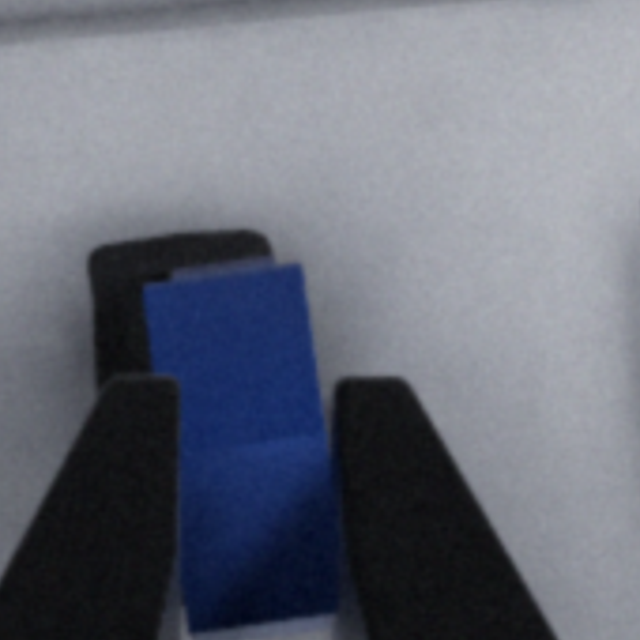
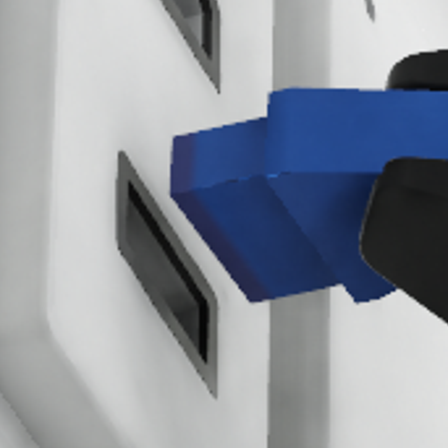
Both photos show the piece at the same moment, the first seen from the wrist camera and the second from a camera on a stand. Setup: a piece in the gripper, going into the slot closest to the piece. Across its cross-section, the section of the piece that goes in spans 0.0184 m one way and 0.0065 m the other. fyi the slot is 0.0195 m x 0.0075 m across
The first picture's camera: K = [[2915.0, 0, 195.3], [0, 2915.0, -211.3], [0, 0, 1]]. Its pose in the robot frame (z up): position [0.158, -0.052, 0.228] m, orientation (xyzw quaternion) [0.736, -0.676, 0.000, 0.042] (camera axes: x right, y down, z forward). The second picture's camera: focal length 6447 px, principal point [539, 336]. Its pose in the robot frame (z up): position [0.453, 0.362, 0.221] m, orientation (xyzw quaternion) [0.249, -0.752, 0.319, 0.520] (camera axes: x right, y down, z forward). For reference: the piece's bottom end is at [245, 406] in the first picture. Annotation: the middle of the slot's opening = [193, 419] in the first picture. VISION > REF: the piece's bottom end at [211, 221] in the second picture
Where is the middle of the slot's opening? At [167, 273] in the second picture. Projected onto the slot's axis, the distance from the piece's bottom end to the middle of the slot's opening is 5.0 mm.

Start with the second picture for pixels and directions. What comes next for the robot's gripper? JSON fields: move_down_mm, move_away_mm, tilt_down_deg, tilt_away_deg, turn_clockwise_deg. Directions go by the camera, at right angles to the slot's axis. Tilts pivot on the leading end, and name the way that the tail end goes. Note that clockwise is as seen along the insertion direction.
{"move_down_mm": 3.6, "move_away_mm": -0.7, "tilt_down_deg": -1, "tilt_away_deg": 3, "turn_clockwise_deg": 4}
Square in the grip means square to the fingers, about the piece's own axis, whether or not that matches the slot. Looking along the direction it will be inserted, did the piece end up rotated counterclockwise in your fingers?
Yes
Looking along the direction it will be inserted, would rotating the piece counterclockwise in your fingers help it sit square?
No
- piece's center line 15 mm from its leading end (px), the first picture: [251, 473]
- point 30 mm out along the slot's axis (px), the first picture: [225, 573]
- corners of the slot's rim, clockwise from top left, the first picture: [121, 275], [239, 264], [264, 562], [147, 574]
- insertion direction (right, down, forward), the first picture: [-0.06, -0.06, 1.00]
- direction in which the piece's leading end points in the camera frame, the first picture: [0.00, -0.04, 1.00]
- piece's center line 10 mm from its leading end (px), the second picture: [314, 199]
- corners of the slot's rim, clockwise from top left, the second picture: [126, 176], [209, 304], [207, 368], [124, 241]
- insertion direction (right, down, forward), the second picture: [-0.94, 0.22, 0.26]
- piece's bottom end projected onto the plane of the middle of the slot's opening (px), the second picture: [160, 233]
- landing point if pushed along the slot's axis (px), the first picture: [239, 385]
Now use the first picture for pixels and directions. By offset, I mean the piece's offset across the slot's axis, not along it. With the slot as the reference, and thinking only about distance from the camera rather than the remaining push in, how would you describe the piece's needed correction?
Further from the camera
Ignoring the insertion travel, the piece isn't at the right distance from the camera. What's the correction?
Move it farther from the camera.
